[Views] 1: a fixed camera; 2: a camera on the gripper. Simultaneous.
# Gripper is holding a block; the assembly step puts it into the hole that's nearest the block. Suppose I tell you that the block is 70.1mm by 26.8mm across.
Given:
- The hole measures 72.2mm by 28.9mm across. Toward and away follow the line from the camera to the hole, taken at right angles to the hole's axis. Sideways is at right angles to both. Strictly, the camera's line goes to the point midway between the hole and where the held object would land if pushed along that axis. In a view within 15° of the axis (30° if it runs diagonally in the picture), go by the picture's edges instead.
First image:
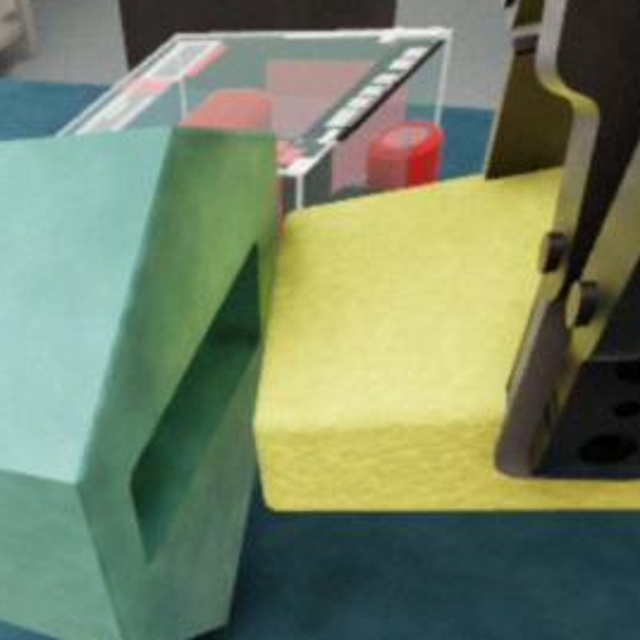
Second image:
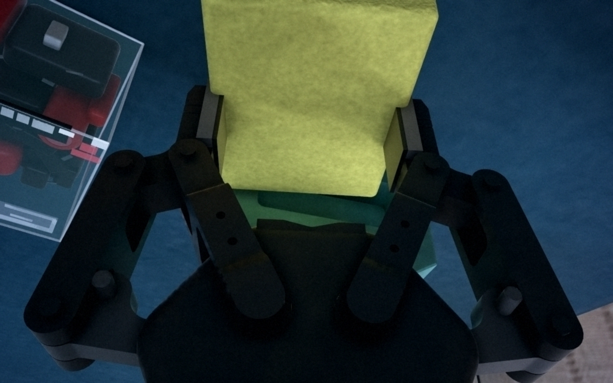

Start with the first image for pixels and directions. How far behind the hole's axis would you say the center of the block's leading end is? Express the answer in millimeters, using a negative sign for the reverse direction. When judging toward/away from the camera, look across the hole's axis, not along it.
16.0

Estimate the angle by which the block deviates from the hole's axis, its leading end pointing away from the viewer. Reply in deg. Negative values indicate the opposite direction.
-6

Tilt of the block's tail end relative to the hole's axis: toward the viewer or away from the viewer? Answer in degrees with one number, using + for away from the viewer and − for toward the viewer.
6

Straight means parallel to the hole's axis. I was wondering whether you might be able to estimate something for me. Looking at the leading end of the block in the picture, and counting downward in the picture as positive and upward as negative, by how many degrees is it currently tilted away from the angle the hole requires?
+11°

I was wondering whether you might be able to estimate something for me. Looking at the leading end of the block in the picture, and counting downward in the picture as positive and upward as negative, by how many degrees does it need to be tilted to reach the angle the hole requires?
-11°
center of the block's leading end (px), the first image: [273, 354]
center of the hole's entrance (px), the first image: [204, 399]
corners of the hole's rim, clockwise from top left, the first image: [257, 235], [260, 340], [148, 570], [127, 478]
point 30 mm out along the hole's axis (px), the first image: [364, 417]
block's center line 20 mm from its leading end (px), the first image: [381, 342]
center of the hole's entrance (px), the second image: [333, 194]
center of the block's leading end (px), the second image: [299, 171]
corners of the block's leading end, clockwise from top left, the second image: [227, 144], [372, 153], [375, 199], [220, 189]
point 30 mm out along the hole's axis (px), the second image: [355, 153]
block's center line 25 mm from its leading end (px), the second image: [303, 135]
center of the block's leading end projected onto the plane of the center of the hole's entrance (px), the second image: [294, 181]
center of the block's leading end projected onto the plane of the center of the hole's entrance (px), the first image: [235, 351]

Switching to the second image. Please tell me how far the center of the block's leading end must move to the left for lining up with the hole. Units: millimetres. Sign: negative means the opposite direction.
-18.9

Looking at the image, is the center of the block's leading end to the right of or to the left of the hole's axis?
left

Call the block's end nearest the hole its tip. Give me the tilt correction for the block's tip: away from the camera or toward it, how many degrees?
Toward the camera, 8°

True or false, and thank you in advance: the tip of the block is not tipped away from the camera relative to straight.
False
